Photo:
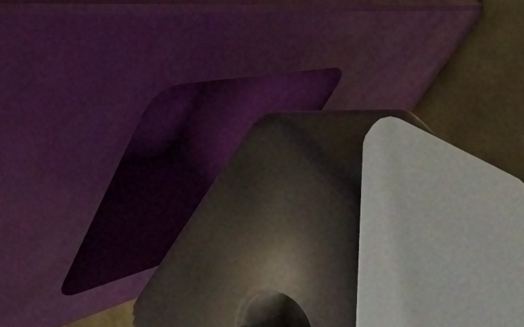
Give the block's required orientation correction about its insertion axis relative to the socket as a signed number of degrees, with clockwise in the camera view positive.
-7°
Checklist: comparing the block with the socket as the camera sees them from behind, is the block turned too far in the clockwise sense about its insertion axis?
Yes
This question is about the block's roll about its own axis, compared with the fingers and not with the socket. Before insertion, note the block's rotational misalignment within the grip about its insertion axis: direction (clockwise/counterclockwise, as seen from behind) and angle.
Clockwise, 8°
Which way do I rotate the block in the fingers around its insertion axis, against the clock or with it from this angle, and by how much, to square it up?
Against the clock, 8°
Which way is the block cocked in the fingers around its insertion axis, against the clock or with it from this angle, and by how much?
With the clock, 8°
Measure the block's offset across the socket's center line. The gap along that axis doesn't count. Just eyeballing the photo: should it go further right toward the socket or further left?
It should go further left.
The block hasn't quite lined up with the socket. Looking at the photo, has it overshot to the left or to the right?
It has overshot to the right.
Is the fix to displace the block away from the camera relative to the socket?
Yes
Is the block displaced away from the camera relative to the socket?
No
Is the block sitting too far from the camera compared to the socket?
No
